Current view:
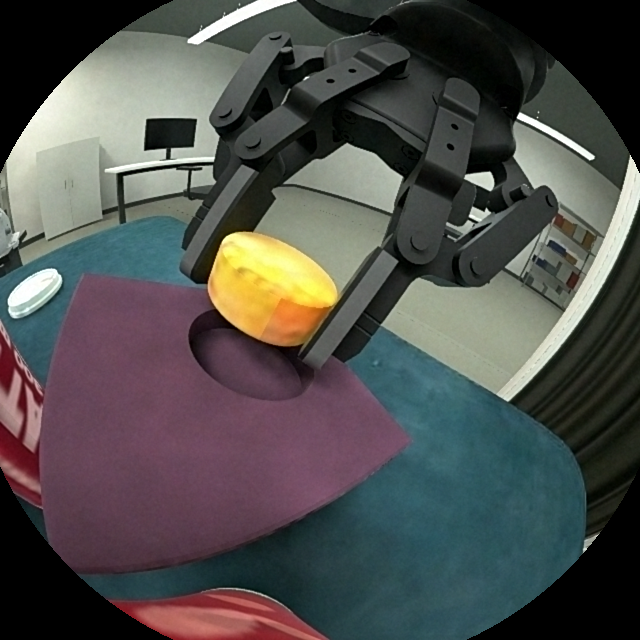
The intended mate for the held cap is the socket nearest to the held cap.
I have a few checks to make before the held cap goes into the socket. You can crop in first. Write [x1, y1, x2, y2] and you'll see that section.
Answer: [130, 210, 380, 460]
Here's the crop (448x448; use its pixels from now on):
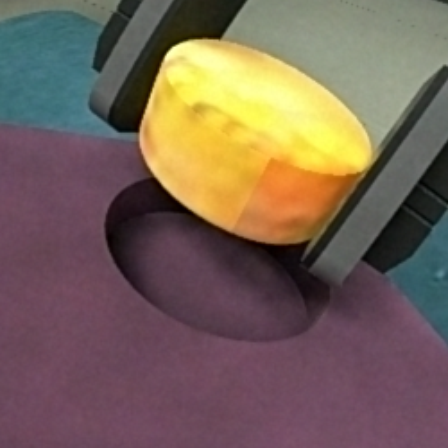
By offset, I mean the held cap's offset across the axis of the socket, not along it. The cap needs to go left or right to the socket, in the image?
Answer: Right
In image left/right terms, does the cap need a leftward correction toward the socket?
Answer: No
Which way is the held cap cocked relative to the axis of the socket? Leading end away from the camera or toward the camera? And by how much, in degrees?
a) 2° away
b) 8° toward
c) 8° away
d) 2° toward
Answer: c
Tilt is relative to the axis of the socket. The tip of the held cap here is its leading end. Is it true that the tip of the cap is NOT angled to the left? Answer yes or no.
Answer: no
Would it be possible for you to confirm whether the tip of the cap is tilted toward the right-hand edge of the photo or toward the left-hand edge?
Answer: It is tilted toward the left-hand edge.
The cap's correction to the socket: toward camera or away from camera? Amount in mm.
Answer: Toward camera, 6.6 mm.
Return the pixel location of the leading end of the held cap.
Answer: (239, 167)
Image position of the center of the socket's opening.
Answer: (223, 245)
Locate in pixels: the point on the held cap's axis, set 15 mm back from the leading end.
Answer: (275, 100)
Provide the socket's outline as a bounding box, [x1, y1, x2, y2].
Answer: [104, 175, 330, 342]
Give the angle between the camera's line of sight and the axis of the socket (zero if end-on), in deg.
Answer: 55°
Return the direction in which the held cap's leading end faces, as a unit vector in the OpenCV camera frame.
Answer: [-0.51, 0.71, 0.49]
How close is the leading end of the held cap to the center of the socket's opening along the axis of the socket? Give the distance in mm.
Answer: 12.4 mm
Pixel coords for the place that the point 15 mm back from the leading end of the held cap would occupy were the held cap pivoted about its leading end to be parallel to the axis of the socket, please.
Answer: (273, 95)
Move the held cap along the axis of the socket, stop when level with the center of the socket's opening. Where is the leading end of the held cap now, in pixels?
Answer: (216, 220)
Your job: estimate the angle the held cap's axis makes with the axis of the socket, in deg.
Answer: 8°
